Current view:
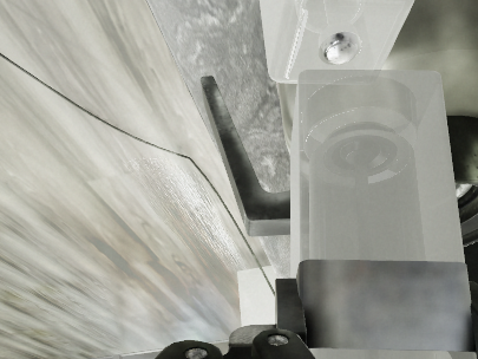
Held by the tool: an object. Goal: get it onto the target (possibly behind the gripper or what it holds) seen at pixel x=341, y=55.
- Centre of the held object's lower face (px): (357, 114)
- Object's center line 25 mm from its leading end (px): (361, 173)
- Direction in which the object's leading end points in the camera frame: [0.03, -0.93, 0.36]
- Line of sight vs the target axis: 47°
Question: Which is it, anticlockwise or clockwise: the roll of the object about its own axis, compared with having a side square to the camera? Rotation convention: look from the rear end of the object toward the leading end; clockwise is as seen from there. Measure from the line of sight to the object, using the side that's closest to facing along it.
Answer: Clockwise
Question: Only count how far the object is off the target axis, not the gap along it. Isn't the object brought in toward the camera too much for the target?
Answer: No
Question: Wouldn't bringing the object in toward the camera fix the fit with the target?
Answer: Yes
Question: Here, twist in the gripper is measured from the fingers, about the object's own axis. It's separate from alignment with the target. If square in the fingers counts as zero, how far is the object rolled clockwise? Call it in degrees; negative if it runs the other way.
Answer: 1
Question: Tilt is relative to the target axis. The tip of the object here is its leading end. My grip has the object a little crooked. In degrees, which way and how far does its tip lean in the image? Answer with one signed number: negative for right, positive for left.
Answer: -6°
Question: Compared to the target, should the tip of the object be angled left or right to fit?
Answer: Left.
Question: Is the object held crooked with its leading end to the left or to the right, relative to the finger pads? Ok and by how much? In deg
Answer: 0°
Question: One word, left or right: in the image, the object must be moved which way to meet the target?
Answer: left
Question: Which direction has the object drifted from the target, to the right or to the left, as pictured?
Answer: It has drifted to the right.
